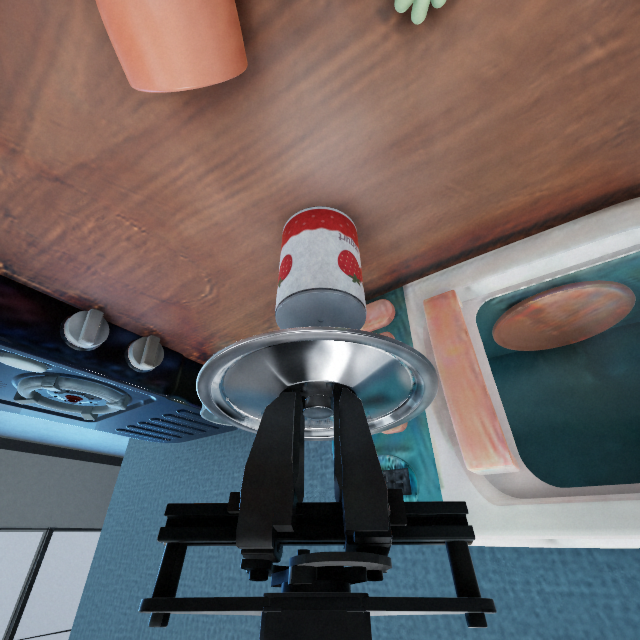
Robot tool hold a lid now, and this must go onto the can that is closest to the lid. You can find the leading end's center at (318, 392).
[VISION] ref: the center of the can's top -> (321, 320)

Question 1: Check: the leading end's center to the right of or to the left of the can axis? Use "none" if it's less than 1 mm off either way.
Left
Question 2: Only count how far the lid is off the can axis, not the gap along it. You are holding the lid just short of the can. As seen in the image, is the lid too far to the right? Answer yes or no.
No
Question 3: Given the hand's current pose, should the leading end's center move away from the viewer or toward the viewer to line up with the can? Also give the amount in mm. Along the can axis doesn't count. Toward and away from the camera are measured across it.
0.8 mm toward
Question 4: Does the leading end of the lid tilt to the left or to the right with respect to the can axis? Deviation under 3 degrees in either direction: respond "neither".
neither
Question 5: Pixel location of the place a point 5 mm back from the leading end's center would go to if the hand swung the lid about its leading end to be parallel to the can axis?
(318, 403)
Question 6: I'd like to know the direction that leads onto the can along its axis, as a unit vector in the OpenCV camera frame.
[-0.01, -0.83, 0.55]
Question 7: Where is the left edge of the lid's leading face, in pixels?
(219, 393)
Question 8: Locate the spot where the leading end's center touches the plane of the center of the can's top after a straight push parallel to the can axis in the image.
(317, 321)
